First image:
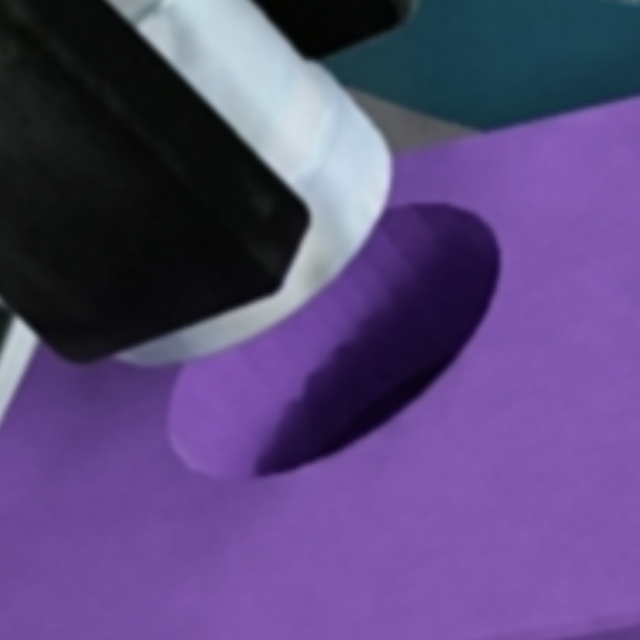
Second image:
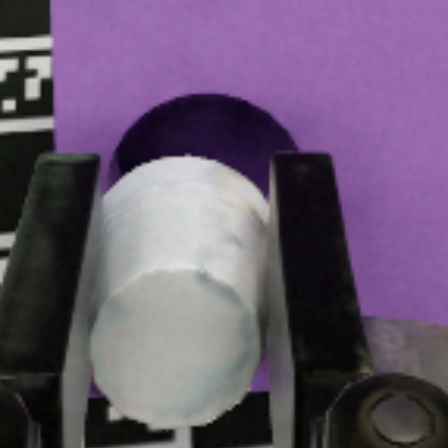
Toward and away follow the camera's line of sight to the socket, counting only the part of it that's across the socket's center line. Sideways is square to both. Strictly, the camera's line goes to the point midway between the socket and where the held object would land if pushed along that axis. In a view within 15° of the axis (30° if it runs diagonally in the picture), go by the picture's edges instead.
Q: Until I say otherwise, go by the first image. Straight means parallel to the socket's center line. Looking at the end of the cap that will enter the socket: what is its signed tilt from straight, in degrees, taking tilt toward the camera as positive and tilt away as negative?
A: -2°
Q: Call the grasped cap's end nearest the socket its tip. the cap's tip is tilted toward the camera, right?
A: no
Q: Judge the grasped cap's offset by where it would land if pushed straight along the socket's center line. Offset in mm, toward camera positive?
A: -4.9 mm
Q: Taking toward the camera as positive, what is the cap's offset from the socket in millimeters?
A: -4.9 mm
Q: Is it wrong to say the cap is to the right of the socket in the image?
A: Yes
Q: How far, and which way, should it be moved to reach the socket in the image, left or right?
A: 1.2 mm right
